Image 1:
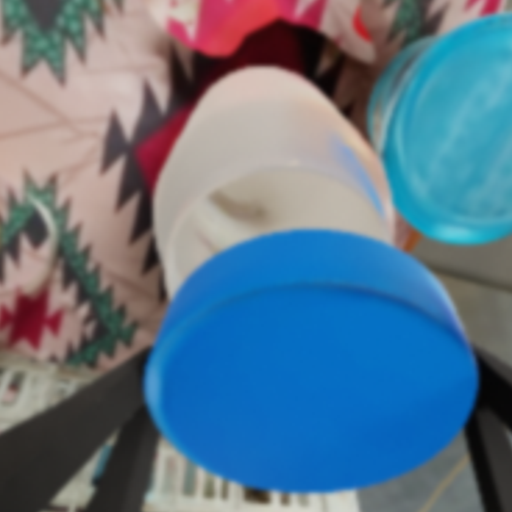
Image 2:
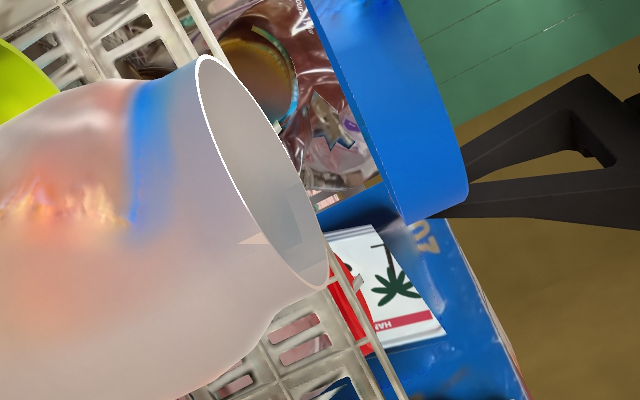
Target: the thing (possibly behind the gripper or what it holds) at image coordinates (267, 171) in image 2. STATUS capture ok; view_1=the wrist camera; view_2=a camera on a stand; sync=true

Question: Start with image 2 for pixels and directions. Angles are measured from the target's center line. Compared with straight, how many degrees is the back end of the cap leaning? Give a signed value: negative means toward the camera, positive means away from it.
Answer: +7°
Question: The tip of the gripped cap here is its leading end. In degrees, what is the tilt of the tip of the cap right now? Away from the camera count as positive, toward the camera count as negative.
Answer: -7°
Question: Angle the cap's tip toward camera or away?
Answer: away
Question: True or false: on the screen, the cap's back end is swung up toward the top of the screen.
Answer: False
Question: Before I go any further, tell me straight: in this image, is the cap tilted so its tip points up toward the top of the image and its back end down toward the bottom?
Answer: Yes
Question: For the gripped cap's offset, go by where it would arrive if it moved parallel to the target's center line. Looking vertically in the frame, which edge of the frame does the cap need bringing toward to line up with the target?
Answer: The bottom edge
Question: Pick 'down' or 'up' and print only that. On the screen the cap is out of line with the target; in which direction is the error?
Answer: up
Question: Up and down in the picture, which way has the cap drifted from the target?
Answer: Up
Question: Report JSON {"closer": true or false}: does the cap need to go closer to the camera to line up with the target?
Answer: {"closer": true}
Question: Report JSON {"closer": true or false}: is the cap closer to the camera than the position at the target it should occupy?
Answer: {"closer": false}
